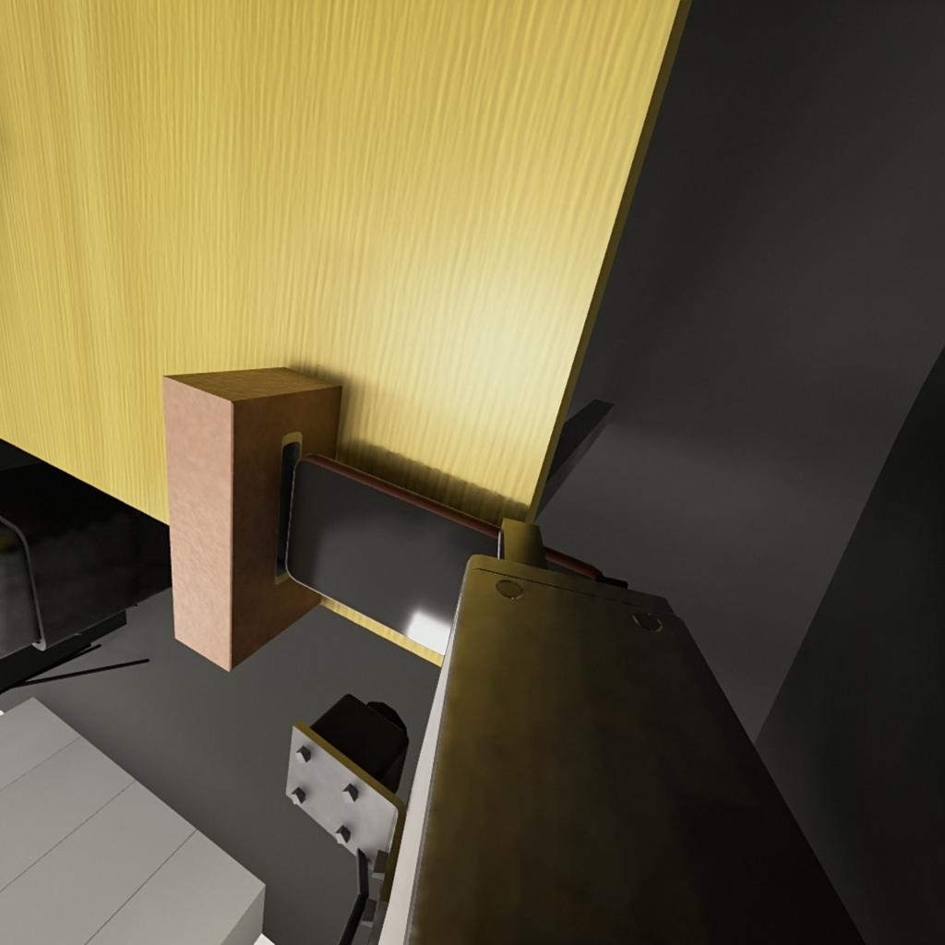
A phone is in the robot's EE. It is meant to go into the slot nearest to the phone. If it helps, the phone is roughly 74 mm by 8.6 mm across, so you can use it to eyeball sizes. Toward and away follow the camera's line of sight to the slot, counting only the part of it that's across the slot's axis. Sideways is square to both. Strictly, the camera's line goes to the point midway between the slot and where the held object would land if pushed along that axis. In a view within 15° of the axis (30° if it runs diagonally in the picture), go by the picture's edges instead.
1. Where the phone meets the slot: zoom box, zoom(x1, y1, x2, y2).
zoom(190, 420, 460, 690)
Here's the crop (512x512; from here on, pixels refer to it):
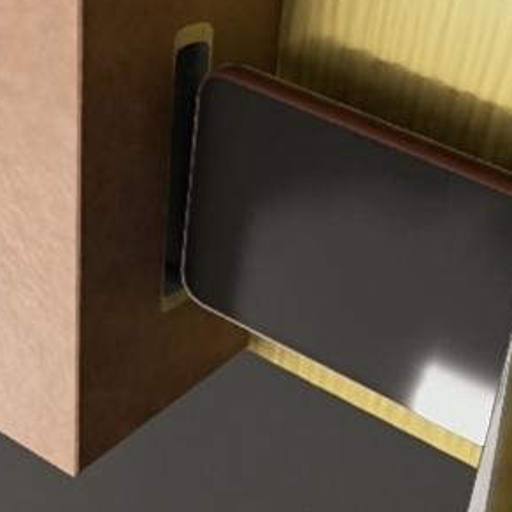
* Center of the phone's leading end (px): (197, 179)
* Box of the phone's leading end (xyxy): [177, 66, 218, 283]
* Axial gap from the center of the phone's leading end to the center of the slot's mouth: 2.0 mm

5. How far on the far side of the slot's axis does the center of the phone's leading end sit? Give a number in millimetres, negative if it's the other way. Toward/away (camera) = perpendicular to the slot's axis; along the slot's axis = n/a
2.6
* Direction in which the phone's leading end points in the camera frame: [-0.90, -0.34, 0.27]

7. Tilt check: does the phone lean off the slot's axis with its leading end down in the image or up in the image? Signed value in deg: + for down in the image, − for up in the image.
-0.2
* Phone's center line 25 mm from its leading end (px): (271, 213)
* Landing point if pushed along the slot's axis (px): (191, 176)

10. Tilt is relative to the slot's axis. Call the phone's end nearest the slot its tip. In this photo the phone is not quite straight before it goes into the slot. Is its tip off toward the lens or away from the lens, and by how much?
Toward the lens, 2.0°

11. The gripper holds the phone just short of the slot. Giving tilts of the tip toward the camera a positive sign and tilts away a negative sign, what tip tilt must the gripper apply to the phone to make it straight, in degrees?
-2.0°

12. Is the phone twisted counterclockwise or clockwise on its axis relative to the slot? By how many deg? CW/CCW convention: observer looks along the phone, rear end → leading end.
0.5° clockwise
